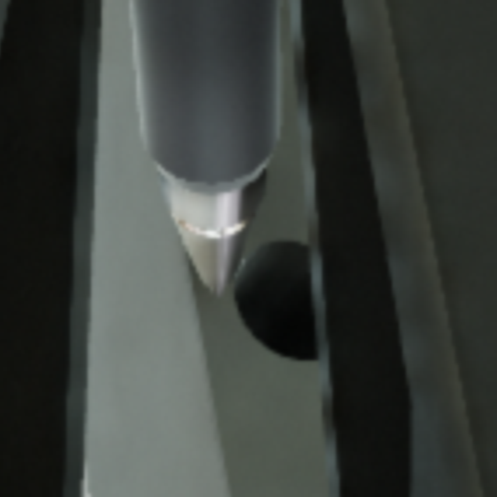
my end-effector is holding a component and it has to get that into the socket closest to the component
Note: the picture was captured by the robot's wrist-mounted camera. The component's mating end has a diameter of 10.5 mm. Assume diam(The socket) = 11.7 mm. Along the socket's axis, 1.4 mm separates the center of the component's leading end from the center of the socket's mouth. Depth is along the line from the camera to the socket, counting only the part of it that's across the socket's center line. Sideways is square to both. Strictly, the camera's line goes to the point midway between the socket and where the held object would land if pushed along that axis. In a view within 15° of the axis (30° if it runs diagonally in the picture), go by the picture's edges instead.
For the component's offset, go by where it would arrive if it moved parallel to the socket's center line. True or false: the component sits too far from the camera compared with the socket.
False
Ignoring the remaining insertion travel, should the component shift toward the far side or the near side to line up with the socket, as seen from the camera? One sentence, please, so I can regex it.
It should shift toward the far side.
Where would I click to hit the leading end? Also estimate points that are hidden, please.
(218, 292)
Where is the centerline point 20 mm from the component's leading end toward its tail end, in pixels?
(212, 163)
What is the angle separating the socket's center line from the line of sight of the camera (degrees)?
34 deg
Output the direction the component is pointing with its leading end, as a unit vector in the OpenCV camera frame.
[0.05, 0.56, 0.82]
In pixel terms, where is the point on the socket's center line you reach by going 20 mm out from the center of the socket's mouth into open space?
(389, 194)
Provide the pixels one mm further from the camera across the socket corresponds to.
9.3
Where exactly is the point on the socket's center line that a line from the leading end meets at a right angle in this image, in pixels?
(302, 292)
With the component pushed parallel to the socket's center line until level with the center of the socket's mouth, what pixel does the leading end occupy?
(212, 299)
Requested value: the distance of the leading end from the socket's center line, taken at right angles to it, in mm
8 mm
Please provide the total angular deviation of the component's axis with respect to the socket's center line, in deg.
21 deg
